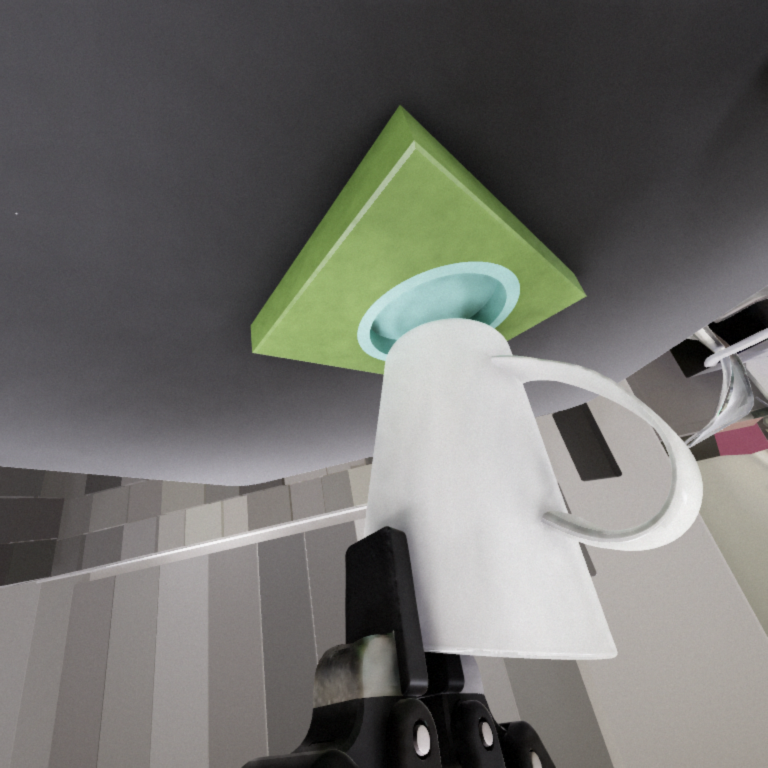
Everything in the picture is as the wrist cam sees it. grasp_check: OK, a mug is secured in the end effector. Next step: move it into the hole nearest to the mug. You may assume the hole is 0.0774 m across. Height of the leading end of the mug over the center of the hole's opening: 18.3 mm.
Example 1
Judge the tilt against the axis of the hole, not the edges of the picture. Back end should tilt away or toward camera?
away
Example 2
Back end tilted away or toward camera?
toward
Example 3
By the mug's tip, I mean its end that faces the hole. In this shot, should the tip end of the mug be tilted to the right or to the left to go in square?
It should be tilted to the left.
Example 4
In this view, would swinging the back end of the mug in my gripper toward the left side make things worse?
Yes
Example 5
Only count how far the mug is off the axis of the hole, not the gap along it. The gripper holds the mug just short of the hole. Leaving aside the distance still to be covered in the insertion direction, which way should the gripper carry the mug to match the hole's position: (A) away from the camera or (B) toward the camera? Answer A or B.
B
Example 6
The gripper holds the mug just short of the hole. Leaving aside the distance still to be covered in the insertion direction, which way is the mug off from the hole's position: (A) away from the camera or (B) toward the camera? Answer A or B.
A
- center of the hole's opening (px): (436, 323)
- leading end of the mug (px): (445, 362)
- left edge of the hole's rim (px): (372, 345)
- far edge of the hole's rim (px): (445, 350)
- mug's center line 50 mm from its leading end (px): (453, 440)
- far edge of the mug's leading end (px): (453, 395)
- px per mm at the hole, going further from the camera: 0.9
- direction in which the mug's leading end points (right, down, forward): [0.04, -0.80, 0.60]
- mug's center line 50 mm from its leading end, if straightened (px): (472, 446)
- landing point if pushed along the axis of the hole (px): (436, 335)
